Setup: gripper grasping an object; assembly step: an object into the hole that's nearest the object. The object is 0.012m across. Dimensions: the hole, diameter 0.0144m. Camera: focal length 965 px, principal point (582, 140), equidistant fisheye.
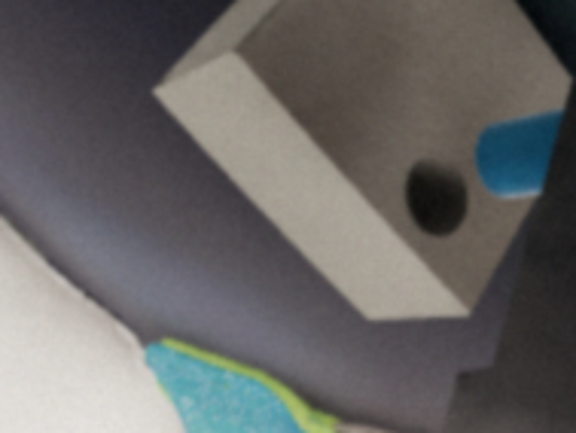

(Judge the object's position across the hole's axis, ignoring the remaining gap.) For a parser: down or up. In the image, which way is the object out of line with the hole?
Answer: up

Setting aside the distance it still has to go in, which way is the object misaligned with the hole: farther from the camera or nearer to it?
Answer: Nearer

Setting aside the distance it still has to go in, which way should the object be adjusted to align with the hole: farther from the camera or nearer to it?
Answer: Farther
